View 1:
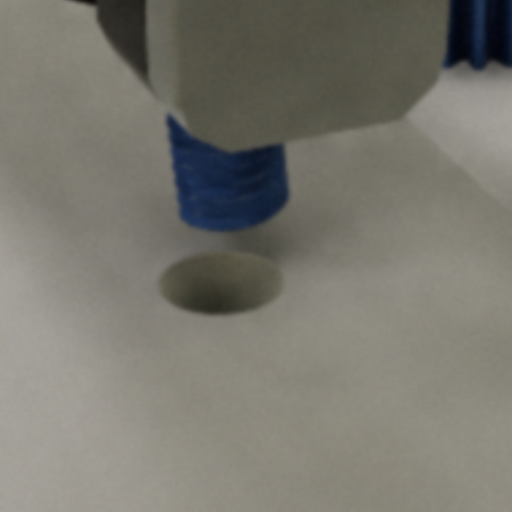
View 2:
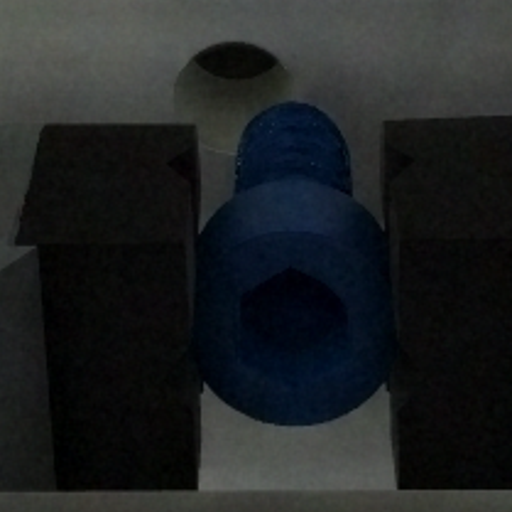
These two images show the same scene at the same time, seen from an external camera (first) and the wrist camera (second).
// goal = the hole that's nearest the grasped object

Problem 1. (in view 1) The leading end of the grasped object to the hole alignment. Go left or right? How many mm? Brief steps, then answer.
Leading end at (234, 203), hole at (222, 281)
Gap along the axis ≈ 3.6 mm
Pushed straight in, it lands at (235, 246)
Its miss has a component of 15.2 px right
Scale that way ≈ 13.81 px/mm
Offset = 15.2 / 13.81 = 1.1 mm
Final answer: left, 1.1 mm
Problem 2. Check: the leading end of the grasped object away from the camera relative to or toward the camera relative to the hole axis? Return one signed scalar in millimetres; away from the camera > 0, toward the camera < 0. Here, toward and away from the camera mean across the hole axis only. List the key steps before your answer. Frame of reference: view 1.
View 1: leading end at (234, 203), hole at (222, 281)
View 2: leading end at (293, 155), hole at (234, 99)
Let g be the gap along the axis, d the offset away from view 1's camera, and s the offset to the right in view 1
s ≈ 1.1 mm
In view 1 it looks 5.6 mm out along the axis: 0.87 g + 0.5 d = 5.6
In view 2 it looks 4.4 mm across the axis (right is positive): 0.95 d - 0.31 s = 4.4
Solving: g = 3.6 mm, d = 5.0 mm
Final answer: 5.0
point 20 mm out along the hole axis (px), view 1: (211, 23)
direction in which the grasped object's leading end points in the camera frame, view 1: [0.16, 0.85, 0.49]
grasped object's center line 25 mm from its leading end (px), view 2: (293, 309)
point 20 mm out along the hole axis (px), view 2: (230, 230)
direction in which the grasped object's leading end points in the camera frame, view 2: [0.06, -0.23, 0.97]
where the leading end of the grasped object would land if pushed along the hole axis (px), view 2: (292, 133)
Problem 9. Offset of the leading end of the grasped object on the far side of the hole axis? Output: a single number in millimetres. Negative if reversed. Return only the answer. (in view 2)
2.8
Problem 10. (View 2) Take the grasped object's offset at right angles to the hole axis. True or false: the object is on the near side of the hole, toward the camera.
False
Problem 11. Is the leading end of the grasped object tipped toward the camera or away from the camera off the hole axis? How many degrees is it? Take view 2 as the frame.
away, 5 degrees
